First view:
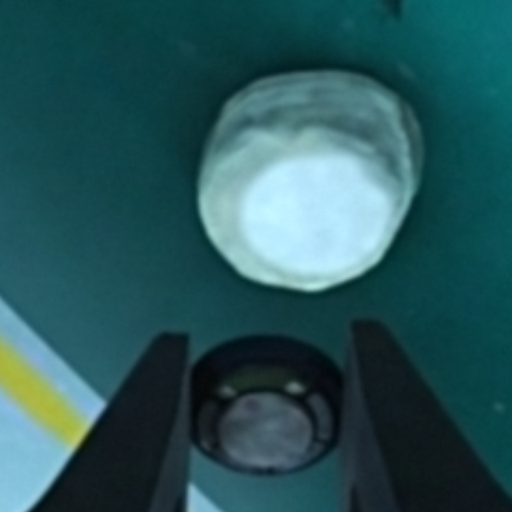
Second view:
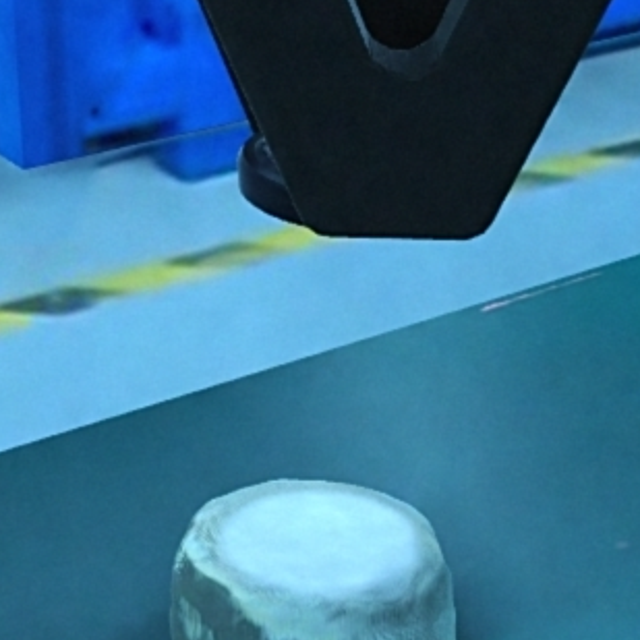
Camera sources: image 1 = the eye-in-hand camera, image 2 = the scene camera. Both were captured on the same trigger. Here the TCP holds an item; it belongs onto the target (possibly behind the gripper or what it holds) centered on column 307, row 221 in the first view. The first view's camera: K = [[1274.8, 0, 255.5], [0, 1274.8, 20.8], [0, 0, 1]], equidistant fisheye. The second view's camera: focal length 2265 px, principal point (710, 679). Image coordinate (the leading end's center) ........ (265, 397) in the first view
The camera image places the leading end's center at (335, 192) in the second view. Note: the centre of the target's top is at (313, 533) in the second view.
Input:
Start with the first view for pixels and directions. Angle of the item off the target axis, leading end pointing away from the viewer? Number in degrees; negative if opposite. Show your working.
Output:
If it were straight, the item would be seen about 45° from end-on
It's seen about 42° from end-on
Its back end leans 45 - 42 = 3° toward the viewer, so its leading end points away from the viewer
Answer: 3
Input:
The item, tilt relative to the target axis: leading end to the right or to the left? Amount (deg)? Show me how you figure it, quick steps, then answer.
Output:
Leading end at (265, 397)
10 mm back along its center line: (264, 472)
If it were straight, that would be at (265, 476)
The difference has a component of 0.3 px to the left
At about 11.28 px/mm, that's 0.3 / 11.28 = 0.0 mm
Its back end leans asin(0.0 / 10) = 0° that way
Answer: 0 degrees
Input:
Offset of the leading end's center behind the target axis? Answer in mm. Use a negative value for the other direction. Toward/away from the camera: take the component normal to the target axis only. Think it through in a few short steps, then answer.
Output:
The first view: leading end at (265, 397), target at (307, 221)
The second view: leading end at (335, 192), target at (313, 533)
Let g be the gap along the axis, d the offset away from the first view's camera, and s the offset to the right in the first view
s ≈ -4.6 mm
In the first view it looks 16.7 mm out along the axis: 0.61 g + 0.8 d + 0.02 s = 16.7
In the second view it looks 28.1 mm out along the axis: 0.85 g - 0.05 d - 0.52 s = 28.1
Solving: g = 30.1 mm, d = -2.0 mm
Answer: -2.0
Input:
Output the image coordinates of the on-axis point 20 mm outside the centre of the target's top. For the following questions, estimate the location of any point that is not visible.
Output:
(312, 339)
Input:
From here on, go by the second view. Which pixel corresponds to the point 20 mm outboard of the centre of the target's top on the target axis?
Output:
(316, 328)
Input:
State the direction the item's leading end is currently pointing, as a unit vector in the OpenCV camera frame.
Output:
[-0.17, 0.82, 0.55]
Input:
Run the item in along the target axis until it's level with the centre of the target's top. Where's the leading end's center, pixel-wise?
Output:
(328, 505)
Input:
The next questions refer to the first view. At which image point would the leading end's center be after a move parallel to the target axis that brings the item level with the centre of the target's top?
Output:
(267, 209)
